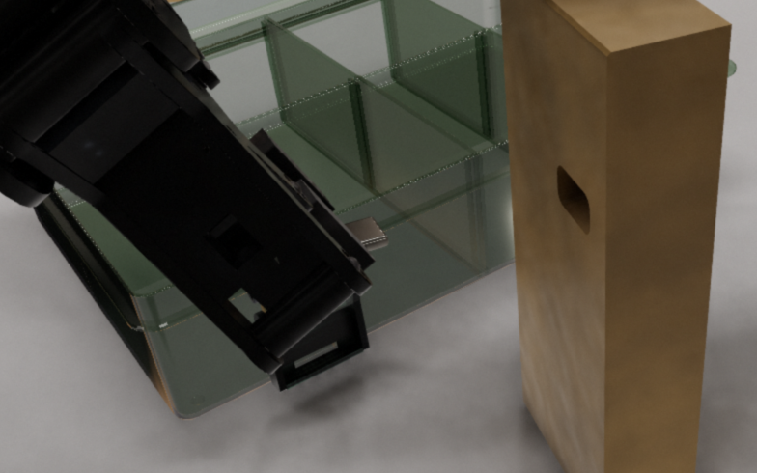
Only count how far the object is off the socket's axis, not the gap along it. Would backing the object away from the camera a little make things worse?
Yes
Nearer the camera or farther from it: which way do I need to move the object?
Nearer the camera.
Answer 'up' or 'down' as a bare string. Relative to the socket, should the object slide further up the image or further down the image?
down
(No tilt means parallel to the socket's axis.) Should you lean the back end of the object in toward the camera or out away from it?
away
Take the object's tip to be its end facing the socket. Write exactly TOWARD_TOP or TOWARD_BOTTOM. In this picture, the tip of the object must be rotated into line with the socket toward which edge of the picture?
TOWARD_BOTTOM
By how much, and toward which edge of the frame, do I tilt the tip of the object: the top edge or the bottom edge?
1.9° toward the bottom edge
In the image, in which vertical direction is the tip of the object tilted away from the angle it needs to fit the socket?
Up
